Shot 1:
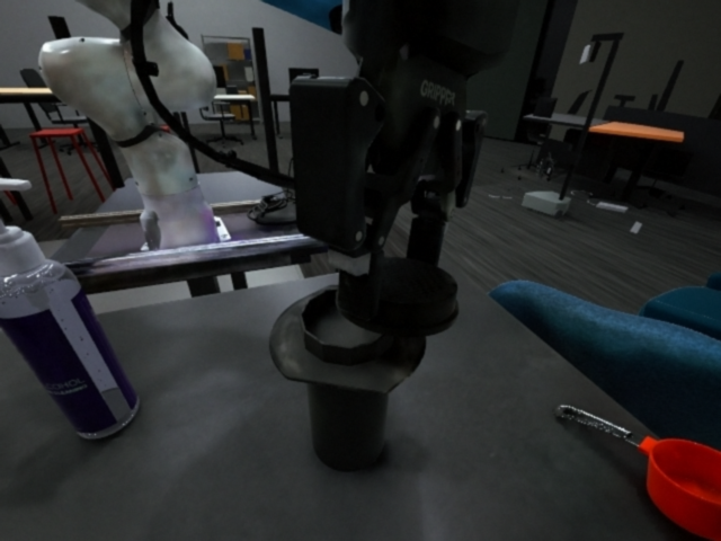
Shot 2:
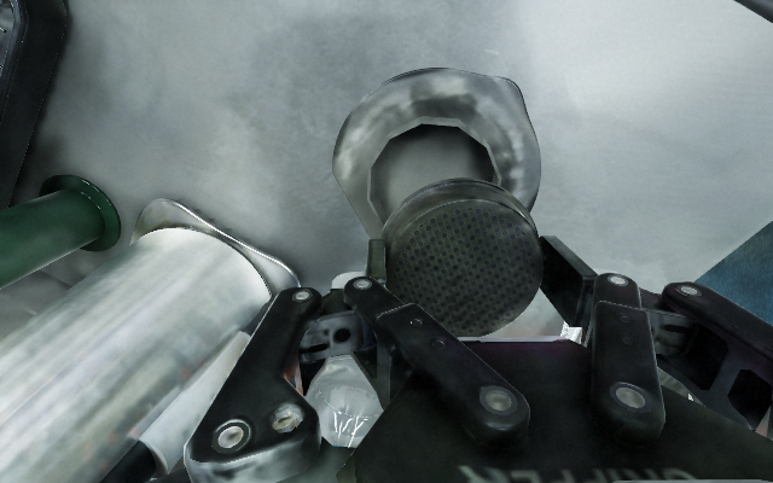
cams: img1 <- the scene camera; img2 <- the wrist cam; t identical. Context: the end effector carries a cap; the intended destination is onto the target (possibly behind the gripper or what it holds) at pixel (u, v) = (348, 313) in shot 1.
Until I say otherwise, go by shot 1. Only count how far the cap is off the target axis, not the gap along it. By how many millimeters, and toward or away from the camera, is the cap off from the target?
4.9 mm toward the camera.
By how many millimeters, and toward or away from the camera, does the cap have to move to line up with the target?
4.9 mm away from the camera.
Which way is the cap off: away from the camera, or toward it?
toward
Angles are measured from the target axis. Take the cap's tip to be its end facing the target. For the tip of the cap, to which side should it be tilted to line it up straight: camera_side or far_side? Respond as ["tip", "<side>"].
["tip", "far_side"]
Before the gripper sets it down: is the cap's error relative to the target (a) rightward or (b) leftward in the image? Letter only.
a
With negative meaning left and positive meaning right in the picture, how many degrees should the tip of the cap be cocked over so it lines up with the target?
3°
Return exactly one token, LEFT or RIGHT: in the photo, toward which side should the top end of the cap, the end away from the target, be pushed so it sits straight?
LEFT
